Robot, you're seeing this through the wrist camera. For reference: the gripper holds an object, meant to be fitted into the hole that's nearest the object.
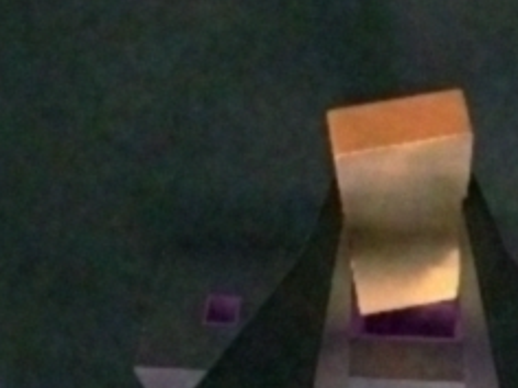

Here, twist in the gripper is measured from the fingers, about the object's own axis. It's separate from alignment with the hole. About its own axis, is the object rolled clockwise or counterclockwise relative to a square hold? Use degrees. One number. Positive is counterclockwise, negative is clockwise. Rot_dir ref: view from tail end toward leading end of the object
10
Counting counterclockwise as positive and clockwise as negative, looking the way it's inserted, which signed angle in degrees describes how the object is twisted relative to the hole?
14°
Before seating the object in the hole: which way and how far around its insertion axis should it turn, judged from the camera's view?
clockwise 14°
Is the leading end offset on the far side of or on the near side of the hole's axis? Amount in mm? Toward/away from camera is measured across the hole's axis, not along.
Near side, 3.0 mm
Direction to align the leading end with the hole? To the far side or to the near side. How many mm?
Far side, 3.0 mm
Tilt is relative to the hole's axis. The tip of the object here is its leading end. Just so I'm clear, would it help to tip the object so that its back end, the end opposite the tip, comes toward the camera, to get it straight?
No
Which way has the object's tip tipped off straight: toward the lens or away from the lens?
Away from the lens, by 11°.
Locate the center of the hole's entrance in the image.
(407, 318)
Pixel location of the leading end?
(405, 289)
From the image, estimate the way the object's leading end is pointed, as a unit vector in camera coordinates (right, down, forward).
[0.00, 0.34, 0.94]
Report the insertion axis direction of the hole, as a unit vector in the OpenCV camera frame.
[0.02, 0.51, 0.86]
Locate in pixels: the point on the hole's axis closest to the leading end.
(406, 279)
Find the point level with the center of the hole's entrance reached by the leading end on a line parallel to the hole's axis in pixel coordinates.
(407, 328)
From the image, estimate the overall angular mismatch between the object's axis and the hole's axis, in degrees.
11 deg
